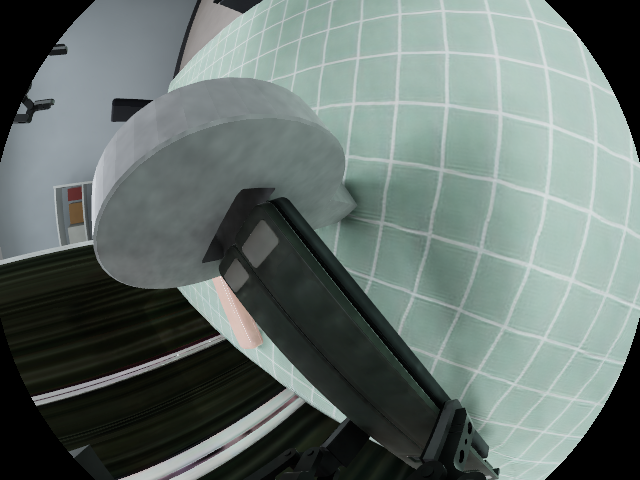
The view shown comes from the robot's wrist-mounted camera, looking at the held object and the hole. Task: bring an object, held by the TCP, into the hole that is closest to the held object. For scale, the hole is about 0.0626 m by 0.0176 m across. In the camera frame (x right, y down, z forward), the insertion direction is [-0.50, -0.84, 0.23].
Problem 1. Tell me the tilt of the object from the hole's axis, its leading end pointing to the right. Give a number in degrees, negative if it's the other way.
-10

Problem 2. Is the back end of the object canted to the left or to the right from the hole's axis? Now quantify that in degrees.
Right, 10 degrees

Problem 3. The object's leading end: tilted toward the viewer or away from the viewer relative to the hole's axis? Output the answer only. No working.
Toward

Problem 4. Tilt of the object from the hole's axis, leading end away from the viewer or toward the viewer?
Toward

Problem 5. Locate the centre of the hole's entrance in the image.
(231, 231)

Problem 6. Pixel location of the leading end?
(243, 236)

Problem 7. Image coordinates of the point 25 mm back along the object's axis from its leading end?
(274, 277)

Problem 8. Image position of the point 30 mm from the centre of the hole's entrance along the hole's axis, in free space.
(257, 287)

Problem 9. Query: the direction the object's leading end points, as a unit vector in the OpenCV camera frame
[-0.62, -0.78, 0.07]

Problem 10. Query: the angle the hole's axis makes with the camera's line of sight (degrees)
65 degrees
